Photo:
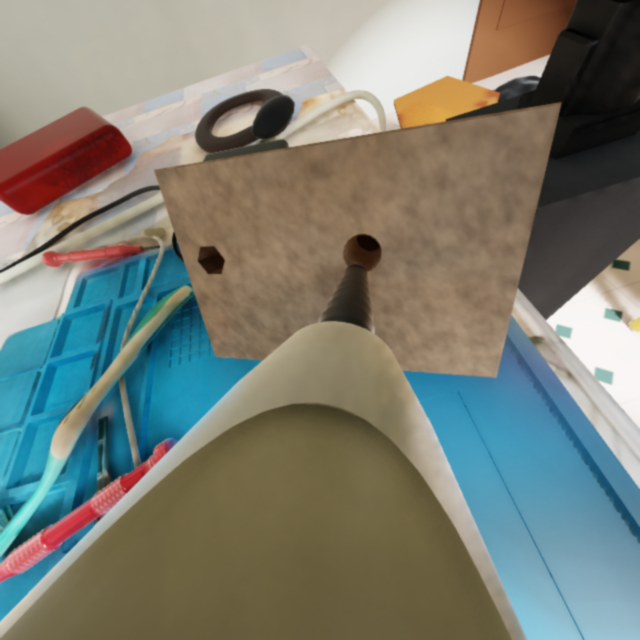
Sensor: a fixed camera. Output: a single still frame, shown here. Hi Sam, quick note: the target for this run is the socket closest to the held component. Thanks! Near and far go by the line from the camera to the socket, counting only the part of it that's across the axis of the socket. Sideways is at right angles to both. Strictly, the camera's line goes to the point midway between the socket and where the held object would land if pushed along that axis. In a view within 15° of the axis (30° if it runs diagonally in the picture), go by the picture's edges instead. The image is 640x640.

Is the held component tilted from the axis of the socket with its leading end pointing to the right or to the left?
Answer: left
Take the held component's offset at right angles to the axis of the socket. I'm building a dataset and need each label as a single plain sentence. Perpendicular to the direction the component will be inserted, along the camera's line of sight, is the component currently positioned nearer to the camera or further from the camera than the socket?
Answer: It is positioned further from the camera.
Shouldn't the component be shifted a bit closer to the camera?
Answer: Yes
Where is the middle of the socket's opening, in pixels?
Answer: [361, 254]
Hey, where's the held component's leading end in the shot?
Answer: [355, 275]
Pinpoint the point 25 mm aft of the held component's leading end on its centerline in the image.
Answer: [347, 319]
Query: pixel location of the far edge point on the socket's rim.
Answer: [353, 270]
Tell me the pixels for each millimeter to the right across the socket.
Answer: 3.3
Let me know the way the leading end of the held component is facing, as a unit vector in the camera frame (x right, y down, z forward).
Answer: [0.18, -0.49, 0.85]
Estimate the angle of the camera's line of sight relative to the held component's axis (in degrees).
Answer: 20
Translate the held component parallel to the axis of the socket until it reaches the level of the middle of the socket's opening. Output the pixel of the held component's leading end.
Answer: [359, 266]
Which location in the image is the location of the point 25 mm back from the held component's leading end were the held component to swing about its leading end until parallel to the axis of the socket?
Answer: [337, 314]
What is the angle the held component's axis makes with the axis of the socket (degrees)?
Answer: 5
